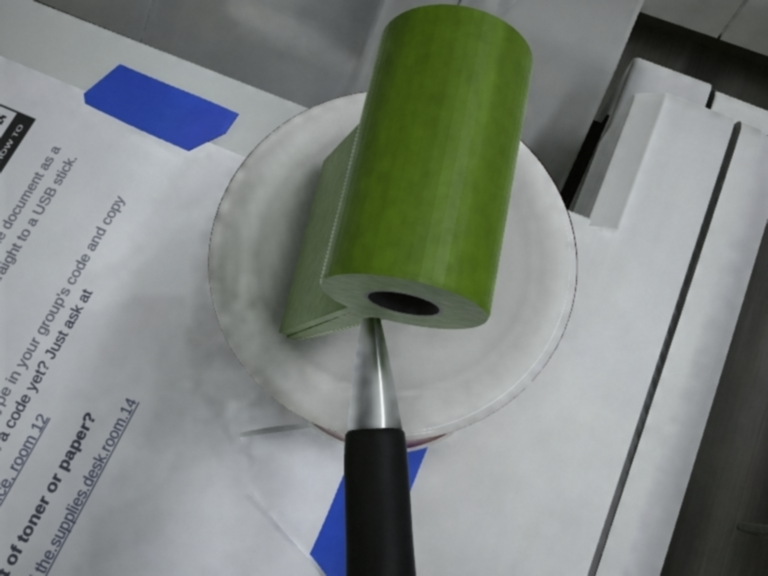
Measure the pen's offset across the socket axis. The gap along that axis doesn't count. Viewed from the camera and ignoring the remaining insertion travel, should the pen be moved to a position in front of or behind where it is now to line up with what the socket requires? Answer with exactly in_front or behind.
in_front

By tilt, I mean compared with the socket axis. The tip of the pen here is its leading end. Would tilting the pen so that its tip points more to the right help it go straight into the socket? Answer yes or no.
yes

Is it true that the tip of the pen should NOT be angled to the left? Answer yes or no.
yes

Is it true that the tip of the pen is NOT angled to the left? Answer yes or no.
no

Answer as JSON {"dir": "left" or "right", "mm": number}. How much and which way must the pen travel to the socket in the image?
{"dir": "right", "mm": 4.8}

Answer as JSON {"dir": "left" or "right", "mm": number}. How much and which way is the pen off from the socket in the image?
{"dir": "left", "mm": 4.8}

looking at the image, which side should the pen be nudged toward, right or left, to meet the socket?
right
